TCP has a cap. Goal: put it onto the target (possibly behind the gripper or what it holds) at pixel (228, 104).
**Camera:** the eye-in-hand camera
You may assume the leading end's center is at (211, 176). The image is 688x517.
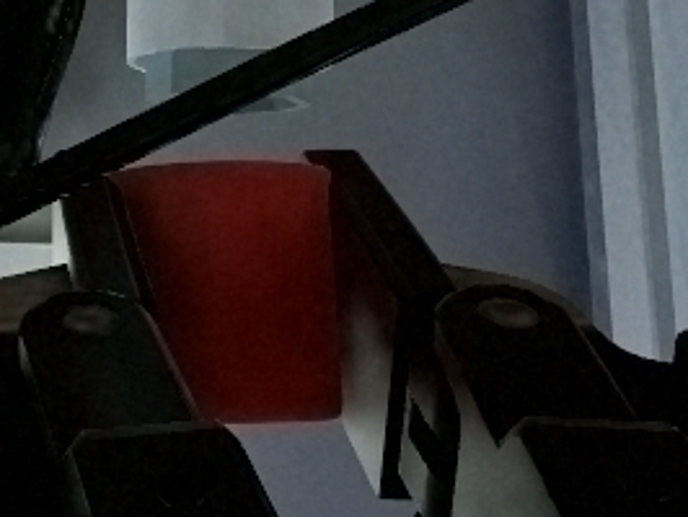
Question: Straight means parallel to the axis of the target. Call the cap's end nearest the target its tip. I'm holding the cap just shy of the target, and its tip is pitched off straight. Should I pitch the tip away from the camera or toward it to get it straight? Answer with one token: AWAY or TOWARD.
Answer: TOWARD
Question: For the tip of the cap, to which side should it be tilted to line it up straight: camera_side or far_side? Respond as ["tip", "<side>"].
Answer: ["tip", "camera_side"]
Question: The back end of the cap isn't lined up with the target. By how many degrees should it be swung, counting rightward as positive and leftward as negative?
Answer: -4°
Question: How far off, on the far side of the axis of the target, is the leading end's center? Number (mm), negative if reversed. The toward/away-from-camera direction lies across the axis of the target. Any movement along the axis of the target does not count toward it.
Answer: 0.4
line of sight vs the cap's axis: 83°
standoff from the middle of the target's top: 8.2 mm
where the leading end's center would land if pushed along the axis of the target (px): (212, 104)
